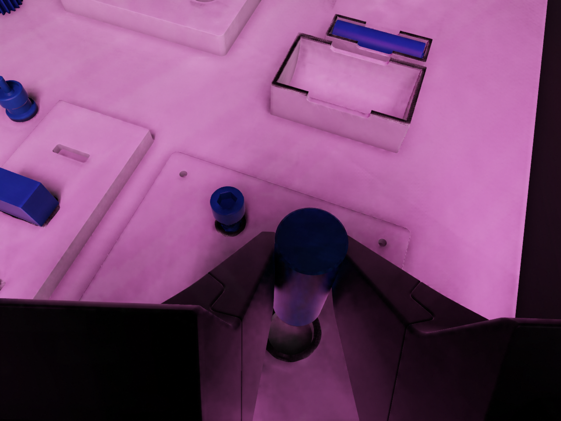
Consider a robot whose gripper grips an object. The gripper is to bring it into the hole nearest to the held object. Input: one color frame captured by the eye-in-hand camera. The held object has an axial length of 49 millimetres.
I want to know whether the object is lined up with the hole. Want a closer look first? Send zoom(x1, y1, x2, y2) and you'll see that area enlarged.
zoom(210, 180, 420, 390)
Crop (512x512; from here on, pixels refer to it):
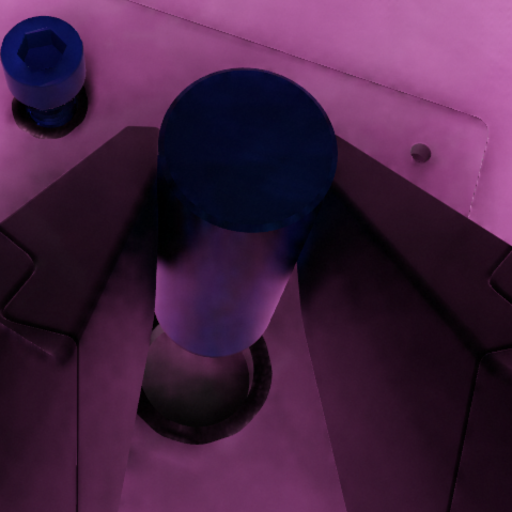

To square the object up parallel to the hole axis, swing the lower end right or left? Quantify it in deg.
0.2° right

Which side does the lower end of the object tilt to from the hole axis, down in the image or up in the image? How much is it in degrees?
0.5° up

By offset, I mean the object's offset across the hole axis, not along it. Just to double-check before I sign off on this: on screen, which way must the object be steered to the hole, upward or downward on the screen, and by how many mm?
Downward, 4.5 mm

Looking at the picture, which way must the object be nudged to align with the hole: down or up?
Down
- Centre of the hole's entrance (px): [196, 366]
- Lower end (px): [213, 297]
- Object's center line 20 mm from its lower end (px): [224, 249]
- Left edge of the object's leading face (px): [152, 296]
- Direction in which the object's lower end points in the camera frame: [-0.03, 0.47, 0.88]
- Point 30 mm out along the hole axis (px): [207, 312]

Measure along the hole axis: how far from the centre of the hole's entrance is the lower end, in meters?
Unclear from nearly end-on: roughly 0.0080 to 0.0240 m. A look from the side would help.
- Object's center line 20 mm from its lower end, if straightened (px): [223, 247]
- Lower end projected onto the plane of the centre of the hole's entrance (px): [204, 336]
